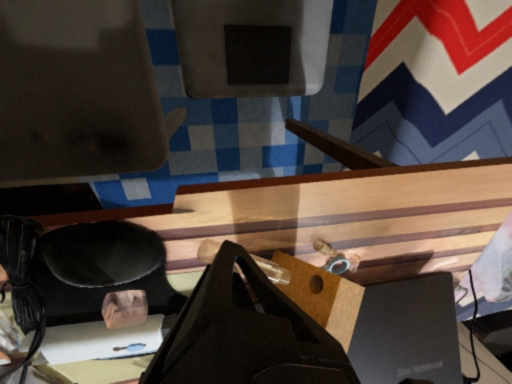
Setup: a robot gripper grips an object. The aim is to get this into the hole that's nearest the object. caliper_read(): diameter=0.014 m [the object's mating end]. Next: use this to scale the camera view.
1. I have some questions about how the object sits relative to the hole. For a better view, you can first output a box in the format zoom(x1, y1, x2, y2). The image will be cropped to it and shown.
zoom(220, 230, 330, 340)
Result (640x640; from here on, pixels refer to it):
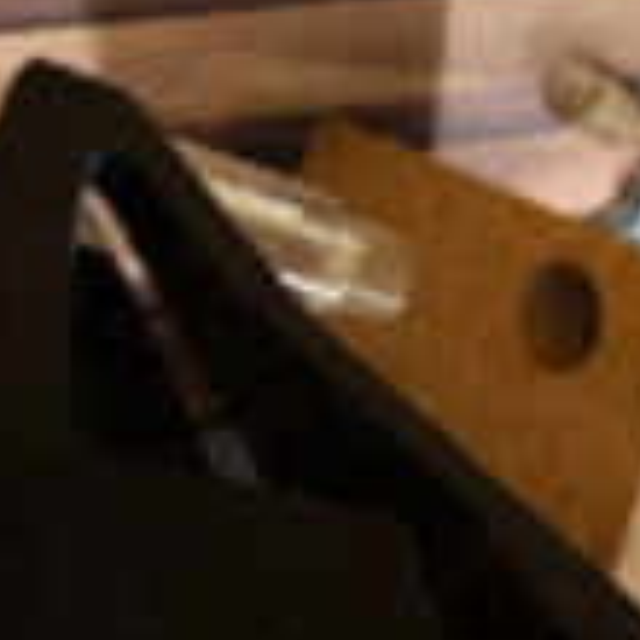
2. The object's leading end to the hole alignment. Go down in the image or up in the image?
Up
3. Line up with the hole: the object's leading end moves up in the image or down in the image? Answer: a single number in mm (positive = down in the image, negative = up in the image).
-3.3
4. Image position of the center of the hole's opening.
[558, 315]
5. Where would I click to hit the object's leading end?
[383, 276]
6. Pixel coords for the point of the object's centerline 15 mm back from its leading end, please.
[294, 245]
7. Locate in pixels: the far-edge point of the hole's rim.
[519, 301]
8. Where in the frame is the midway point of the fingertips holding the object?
[45, 118]
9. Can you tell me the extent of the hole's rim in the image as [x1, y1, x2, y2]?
[517, 259, 602, 374]
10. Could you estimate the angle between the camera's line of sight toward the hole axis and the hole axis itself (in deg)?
42
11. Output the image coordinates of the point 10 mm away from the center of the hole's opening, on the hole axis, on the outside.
[507, 295]
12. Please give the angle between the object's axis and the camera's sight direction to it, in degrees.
49
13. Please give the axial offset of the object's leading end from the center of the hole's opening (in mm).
29.8
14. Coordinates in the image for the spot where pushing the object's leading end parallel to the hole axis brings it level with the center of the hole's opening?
[543, 337]
